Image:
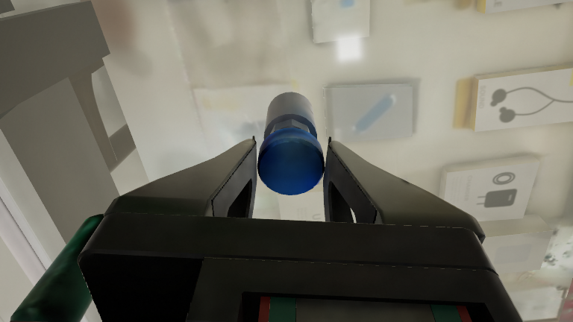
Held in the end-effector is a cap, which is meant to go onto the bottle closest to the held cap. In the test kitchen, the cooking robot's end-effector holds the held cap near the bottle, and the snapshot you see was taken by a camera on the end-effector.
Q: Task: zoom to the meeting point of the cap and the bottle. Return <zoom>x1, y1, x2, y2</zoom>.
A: <zoom>240, 90, 370, 220</zoom>
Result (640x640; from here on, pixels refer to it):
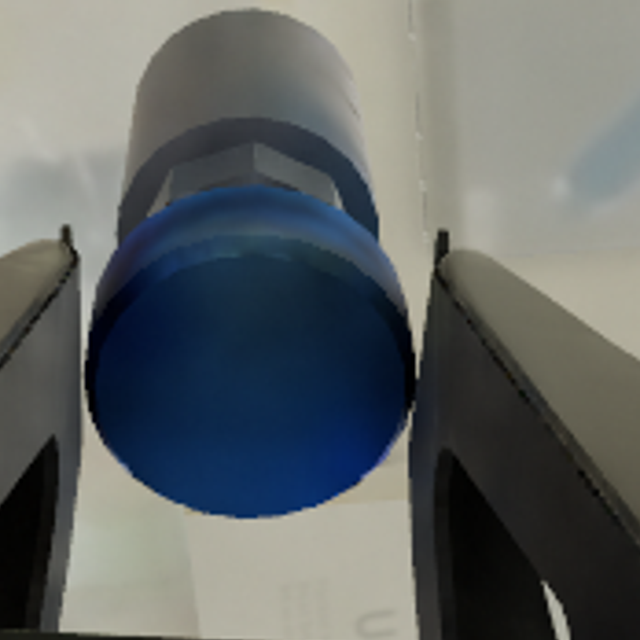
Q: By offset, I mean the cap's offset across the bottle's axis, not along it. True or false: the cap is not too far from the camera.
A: True
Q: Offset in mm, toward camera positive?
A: 4.0 mm
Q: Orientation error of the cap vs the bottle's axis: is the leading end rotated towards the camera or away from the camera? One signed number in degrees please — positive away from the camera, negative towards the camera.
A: -1.4
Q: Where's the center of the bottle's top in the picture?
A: [248, 276]
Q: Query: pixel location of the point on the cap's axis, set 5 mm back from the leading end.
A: [249, 360]
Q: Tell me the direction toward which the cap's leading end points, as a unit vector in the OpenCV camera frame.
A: [0.00, -0.51, 0.86]
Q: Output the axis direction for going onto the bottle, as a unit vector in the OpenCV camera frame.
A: [0.01, -0.49, 0.87]
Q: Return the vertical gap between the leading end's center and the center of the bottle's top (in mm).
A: 17.5
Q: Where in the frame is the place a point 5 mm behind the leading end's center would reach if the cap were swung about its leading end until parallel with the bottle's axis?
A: [249, 359]
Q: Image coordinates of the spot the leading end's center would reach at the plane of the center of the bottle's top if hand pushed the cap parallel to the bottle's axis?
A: [248, 236]
